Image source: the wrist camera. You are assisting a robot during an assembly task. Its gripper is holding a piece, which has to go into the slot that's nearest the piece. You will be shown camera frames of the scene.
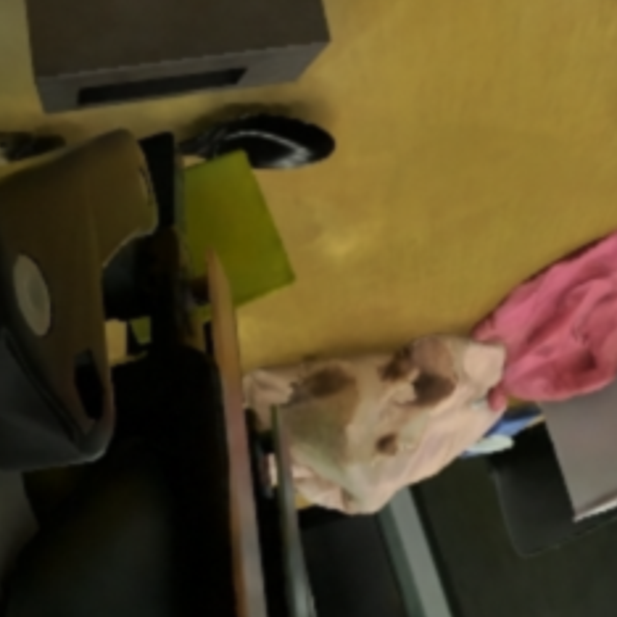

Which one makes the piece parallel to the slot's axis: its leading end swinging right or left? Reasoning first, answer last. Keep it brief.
Leading end at (165, 177)
10 mm back along its center line: (183, 224)
If it were straight, that would be at (173, 227)
The difference has a component of 10.4 px right
At about 5.12 px/mm, that's 10.4 / 5.12 = 2.0 mm
Its tail end leans asin(2.0 / 10) = 12° that way, so its leading end points left
So: right
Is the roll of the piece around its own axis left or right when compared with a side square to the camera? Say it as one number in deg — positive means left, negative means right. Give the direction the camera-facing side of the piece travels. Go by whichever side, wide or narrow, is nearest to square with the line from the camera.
3
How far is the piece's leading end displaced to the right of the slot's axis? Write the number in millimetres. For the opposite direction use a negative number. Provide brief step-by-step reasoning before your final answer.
Leading end at (165, 177), slot at (160, 86)
Gap along the axis ≈ 19.1 mm
Pushed straight in, it lands at (150, 84)
Its miss has a component of 9.6 px left
Scale that way ≈ 4.91 px/mm
Offset = 9.6 / 4.91 = 2.0 mm
So: -2.0
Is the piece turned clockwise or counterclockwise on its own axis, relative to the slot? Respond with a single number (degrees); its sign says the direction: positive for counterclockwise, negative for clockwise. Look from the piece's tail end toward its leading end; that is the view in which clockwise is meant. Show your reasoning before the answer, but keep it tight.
Across its leading end, its midline runs from (90, 205) to (241, 147)
Matched to the slot, that would run from (88, 204) to (240, 149)
So it's rolled about 10° counterclockwise
So: 10
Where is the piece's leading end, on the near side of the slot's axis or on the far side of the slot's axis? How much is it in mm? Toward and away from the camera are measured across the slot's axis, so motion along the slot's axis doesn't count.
Hard to tell from this view: somewhere between 12.0 mm to the near side and 2.0 mm to the near side. I'd look again from closer, or from another side.
